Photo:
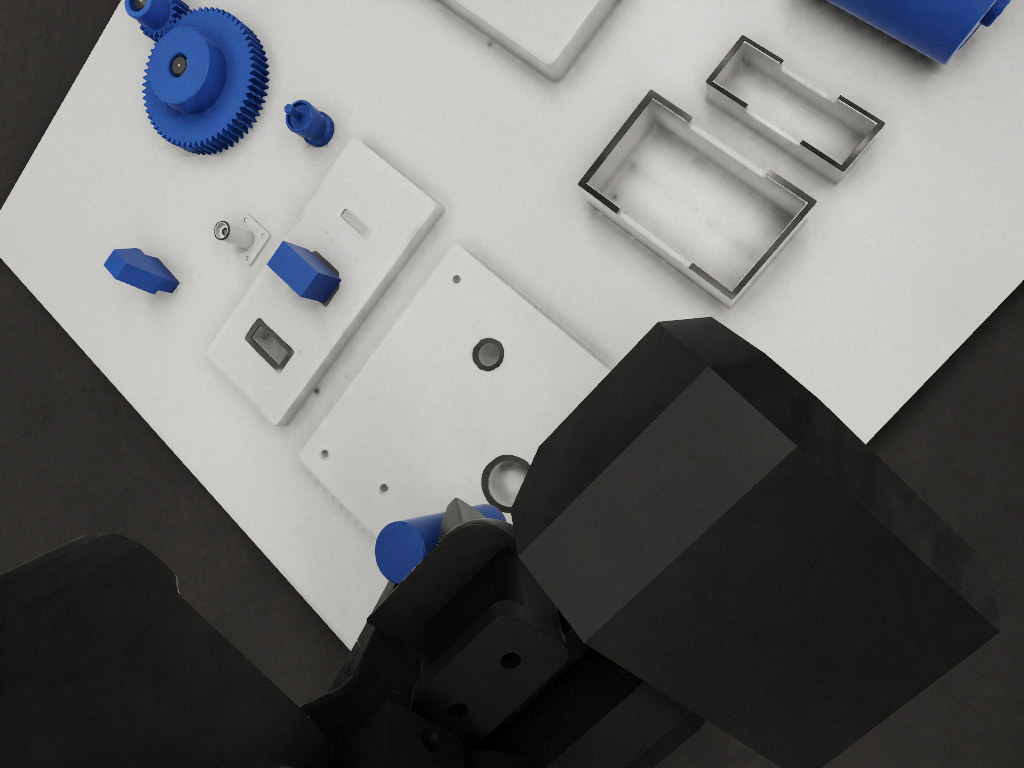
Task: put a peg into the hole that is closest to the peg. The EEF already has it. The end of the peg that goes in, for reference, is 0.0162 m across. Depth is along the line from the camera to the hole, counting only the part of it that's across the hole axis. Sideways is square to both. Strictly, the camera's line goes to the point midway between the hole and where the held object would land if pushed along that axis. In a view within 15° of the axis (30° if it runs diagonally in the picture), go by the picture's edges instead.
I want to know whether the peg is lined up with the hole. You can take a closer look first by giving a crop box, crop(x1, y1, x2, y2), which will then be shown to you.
crop(350, 410, 570, 630)
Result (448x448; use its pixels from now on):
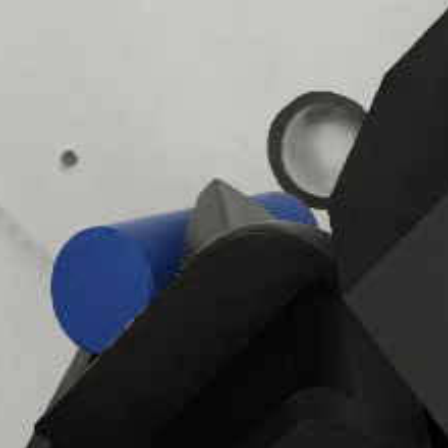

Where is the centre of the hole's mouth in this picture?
(324, 150)

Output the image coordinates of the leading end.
(278, 241)

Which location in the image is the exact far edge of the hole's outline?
(285, 171)

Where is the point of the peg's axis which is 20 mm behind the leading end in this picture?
(216, 258)

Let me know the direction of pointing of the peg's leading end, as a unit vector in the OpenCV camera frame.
[0.43, 0.08, 0.90]

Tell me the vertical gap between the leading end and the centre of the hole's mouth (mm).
26.3

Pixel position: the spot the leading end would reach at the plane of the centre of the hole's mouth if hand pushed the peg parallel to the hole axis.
(327, 211)

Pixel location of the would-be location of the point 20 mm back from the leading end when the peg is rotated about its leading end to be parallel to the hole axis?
(232, 268)

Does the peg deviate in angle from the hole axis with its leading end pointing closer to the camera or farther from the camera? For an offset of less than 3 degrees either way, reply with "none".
Closer

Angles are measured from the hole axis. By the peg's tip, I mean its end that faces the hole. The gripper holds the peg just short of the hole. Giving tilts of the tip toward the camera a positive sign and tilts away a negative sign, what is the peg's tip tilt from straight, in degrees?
+5°

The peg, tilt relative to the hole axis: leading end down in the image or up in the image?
Down

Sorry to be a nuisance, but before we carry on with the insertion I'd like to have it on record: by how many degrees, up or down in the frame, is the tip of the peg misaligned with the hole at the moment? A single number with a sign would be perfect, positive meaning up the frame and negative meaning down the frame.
-7°
